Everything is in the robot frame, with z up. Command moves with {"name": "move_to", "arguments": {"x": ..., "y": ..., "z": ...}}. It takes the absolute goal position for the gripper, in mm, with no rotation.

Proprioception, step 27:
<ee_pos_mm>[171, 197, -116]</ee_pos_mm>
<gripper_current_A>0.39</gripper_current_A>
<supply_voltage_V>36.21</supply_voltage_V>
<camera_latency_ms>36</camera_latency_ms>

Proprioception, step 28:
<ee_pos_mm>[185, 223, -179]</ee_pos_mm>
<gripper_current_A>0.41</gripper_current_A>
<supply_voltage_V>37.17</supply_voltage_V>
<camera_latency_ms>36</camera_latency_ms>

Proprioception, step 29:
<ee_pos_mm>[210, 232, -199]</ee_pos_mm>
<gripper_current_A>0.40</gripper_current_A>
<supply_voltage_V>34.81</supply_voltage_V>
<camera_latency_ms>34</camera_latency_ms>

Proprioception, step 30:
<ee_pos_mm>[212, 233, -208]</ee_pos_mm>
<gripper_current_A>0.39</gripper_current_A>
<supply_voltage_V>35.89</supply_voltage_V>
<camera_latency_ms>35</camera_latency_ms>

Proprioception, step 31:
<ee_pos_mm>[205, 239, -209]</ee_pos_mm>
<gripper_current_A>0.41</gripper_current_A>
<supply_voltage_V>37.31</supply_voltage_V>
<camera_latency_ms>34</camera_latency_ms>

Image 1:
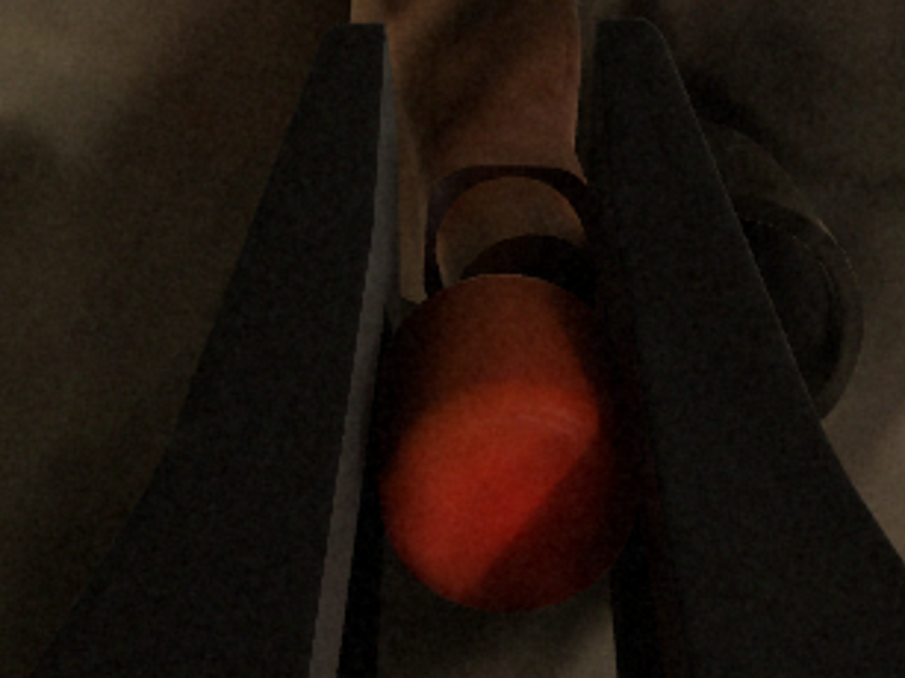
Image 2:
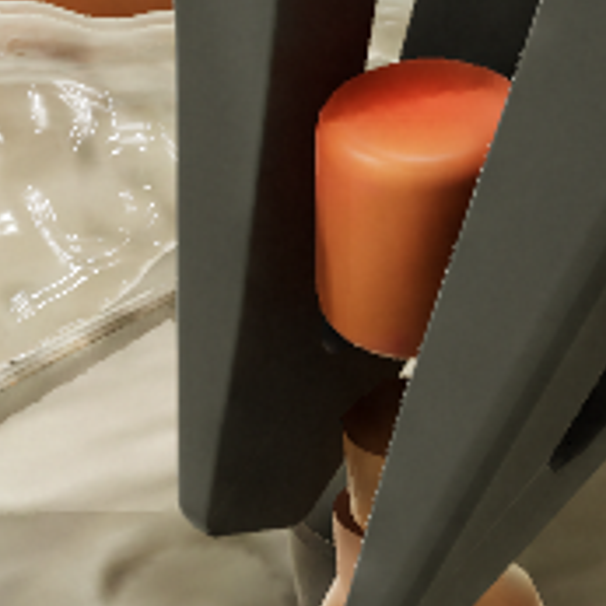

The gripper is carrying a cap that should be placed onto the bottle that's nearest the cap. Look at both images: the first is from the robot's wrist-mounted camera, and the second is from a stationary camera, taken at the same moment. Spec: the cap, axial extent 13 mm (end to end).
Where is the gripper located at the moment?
[205, 239, -209]

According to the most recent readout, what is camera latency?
34 ms

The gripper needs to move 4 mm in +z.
{"name": "move_to", "arguments": {"x": 205, "y": 239, "z": -205}}
